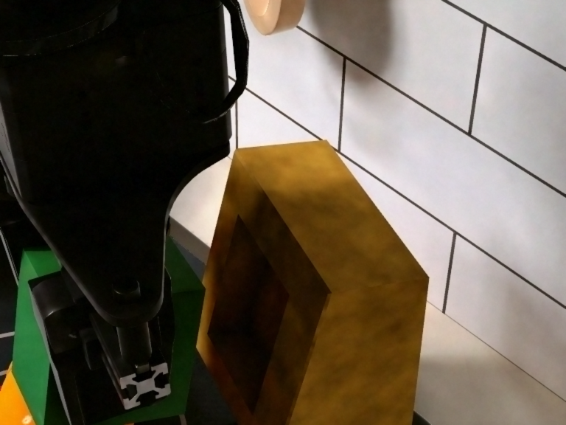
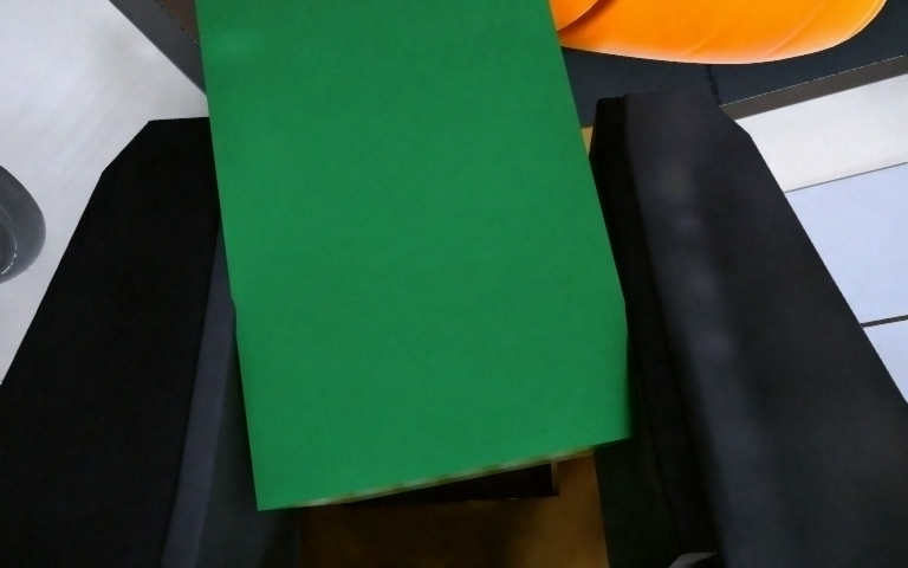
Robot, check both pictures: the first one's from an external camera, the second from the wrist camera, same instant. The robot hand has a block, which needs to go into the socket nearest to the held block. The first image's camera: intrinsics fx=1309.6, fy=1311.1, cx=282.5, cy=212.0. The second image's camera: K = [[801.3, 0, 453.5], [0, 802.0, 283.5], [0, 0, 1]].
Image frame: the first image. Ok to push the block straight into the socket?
No. Turn the block 8 degrees clockwise, as seen from its back end. Then push it straight in.
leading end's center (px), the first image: (174, 321)
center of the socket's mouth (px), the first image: (245, 315)
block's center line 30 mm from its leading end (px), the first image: (58, 338)
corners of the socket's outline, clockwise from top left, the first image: (238, 213), (289, 295), (252, 416), (207, 334)
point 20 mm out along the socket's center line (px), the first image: (173, 327)
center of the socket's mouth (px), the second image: (434, 341)
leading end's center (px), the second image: (437, 310)
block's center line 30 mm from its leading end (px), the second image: (414, 226)
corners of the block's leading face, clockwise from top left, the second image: (301, 179), (514, 138), (587, 456), (350, 502)
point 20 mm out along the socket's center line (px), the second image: (420, 309)
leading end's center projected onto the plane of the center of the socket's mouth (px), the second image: (447, 341)
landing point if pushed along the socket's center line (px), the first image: (242, 310)

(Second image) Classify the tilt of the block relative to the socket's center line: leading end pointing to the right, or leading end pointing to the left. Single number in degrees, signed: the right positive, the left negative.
-1

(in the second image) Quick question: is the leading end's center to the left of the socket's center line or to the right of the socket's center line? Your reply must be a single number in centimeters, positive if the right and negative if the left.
0.18

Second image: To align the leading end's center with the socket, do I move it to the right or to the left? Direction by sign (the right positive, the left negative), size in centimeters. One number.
-0.18
